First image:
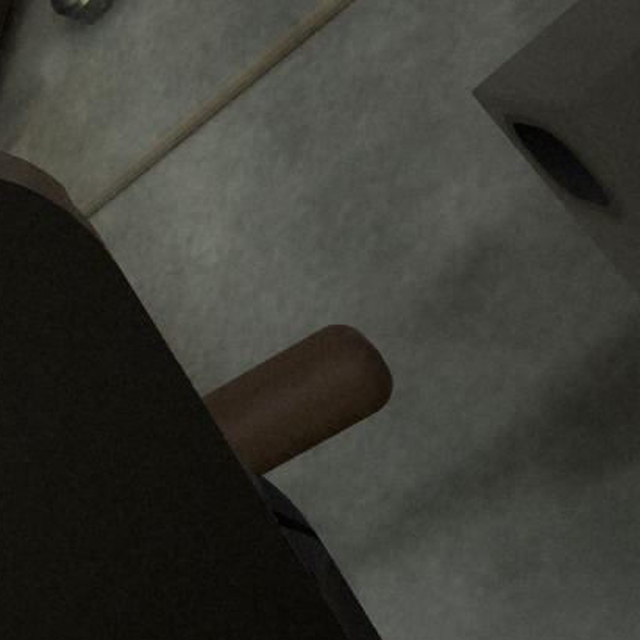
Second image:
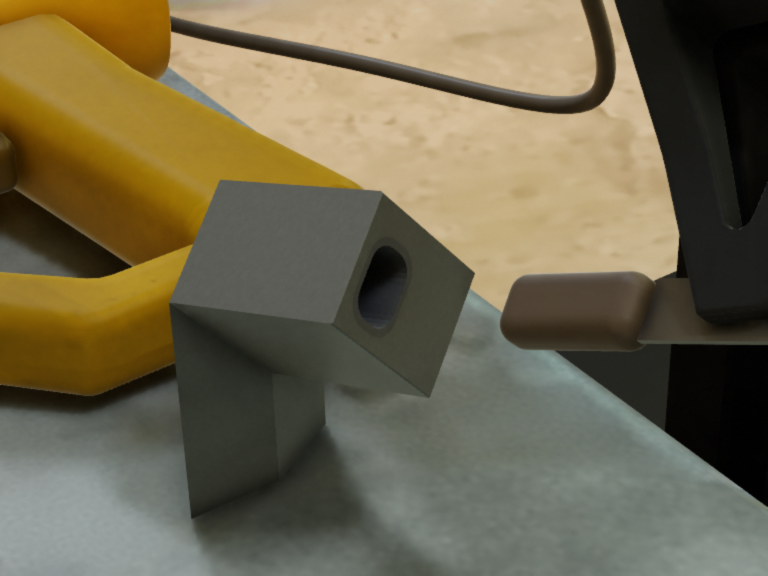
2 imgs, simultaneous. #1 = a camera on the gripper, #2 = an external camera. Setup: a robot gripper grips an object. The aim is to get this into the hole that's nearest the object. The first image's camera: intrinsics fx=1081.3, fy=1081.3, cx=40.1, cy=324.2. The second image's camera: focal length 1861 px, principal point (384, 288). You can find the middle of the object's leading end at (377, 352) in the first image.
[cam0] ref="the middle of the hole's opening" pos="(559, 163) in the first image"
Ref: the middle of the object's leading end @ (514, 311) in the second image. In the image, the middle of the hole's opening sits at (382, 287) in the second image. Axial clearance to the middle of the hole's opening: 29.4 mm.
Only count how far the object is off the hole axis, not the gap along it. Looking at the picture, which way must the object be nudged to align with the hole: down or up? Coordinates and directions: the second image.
Up

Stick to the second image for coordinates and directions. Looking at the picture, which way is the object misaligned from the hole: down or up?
Down

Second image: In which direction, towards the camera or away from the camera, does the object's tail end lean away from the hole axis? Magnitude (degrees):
towards, 10°

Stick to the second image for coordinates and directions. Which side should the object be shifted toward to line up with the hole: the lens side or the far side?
the lens side

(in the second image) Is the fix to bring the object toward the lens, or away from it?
Toward the lens, 3.8 mm.

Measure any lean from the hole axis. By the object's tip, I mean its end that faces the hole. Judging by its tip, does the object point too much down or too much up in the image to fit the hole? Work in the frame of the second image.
down
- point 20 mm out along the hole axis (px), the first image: (419, 278)
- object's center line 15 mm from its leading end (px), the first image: (269, 413)
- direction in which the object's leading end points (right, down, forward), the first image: [0.84, -0.51, -0.17]
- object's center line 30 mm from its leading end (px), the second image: (635, 311)
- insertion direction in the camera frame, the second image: [-0.77, -0.09, 0.63]
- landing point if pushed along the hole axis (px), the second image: (393, 297)
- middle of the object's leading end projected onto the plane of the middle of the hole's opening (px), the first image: (580, 190)

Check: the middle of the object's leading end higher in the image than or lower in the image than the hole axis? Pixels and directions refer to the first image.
lower
